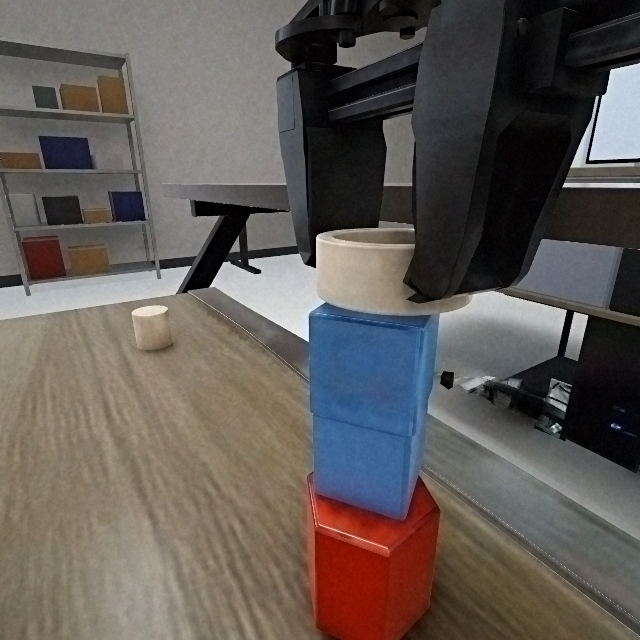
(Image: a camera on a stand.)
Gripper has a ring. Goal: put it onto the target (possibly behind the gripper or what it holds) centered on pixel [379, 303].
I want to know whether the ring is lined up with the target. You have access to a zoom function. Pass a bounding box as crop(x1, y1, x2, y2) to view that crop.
crop(290, 100, 570, 380)
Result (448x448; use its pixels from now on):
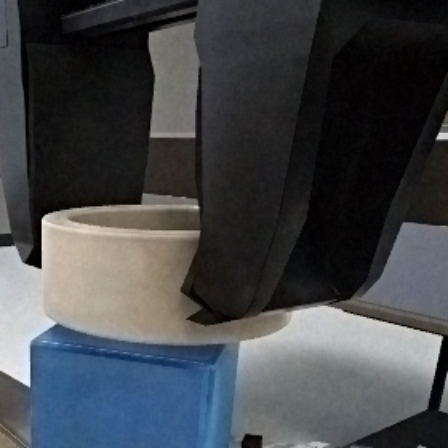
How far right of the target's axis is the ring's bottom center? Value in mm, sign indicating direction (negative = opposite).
3.2
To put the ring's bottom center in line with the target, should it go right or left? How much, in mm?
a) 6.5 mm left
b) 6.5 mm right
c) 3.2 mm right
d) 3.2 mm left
d
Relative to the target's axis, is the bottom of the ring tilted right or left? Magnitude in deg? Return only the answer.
0 deg
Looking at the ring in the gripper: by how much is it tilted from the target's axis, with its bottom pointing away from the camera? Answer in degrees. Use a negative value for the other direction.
-1
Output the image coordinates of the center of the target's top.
(142,325)
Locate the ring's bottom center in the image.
(162,309)
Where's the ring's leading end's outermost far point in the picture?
(162,283)
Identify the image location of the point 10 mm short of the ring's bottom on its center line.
(166,249)
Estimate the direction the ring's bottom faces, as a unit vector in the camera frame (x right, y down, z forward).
[0.00, 0.95, 0.32]
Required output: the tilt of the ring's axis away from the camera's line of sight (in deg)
76 deg
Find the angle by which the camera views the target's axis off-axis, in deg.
73 deg
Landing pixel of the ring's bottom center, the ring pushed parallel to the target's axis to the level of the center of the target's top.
(161,325)
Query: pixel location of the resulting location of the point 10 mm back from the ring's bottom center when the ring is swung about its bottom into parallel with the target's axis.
(166,249)
